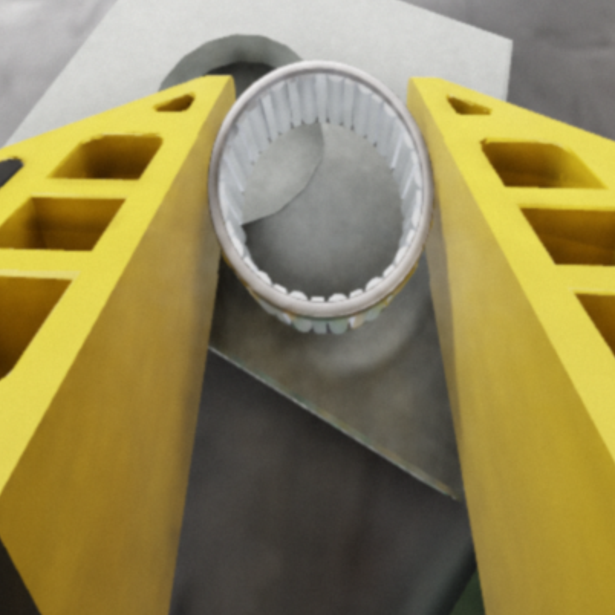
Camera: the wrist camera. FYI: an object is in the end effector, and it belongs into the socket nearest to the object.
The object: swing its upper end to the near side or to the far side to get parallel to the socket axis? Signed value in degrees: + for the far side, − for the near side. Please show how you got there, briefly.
If it were straight, the object would be seen about 13° from end-on
It's seen about 13° from end-on
Its upper end leans 13 - 13 = 0°
Final answer: 0

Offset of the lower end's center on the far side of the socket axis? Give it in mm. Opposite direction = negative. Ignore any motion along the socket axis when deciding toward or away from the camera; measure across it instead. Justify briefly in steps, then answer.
Lower end at (321, 210), socket at (238, 116)
Gap along the axis ≈ 4.6 mm
Pushed straight in, it lands at (320, 217)
Its miss has a component of 105.1 px to the near side
Scale that way ≈ 5.84 px/mm
Offset = 105.1 / 5.84 = 18.0 mm
Final answer: -18.0

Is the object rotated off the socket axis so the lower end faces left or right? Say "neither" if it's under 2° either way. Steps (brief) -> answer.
Lower end at (321, 210)
20 mm back along its center line: (319, 173)
If it were straight, that would be at (328, 173)
The difference has a component of 9.3 px left
At about 6.84 px/mm, that's 9.3 / 6.84 = 1.4 mm
Its upper end leans asin(1.4 / 20) = 4° that way, so its lower end points right
Final answer: right

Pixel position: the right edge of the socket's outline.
(327, 111)

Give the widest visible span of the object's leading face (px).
221 px

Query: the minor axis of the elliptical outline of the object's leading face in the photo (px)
183 px

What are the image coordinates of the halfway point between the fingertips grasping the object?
(320, 101)

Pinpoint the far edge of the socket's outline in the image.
(239, 33)

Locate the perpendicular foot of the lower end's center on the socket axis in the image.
(236, 107)
